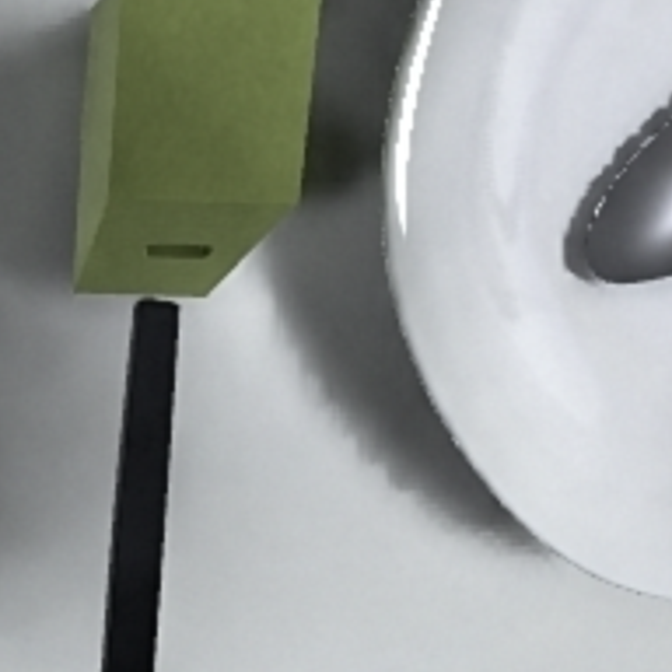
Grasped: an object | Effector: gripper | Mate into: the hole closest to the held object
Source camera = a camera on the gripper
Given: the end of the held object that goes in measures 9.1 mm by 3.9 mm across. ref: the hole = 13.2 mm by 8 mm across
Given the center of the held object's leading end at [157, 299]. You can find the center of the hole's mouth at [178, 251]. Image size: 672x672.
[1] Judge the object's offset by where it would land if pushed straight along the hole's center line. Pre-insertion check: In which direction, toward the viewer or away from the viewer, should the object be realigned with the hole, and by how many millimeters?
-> Away from the viewer, 10.9 mm

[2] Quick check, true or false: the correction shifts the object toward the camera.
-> False

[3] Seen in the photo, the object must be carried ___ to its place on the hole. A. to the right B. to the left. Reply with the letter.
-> A

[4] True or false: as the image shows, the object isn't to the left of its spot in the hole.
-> False

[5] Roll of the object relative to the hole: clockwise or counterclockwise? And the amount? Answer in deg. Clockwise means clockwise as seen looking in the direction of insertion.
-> Can't tell exactly from this view: somewhere between 32 deg clockwise and 2 deg counterclockwise. I'd look again from closer, or from another side.

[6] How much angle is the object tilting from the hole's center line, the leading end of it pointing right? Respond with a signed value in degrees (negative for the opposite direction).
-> 0

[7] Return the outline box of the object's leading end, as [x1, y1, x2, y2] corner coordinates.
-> [134, 295, 180, 303]

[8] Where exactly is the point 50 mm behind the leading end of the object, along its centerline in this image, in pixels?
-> [135, 565]

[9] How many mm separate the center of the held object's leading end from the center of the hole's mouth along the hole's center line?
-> 11.8 mm

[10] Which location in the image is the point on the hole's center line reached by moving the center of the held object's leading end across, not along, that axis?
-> [172, 314]

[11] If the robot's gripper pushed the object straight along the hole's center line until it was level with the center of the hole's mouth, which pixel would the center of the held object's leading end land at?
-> [163, 232]

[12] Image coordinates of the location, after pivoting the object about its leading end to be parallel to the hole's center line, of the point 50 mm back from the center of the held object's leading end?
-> [136, 566]
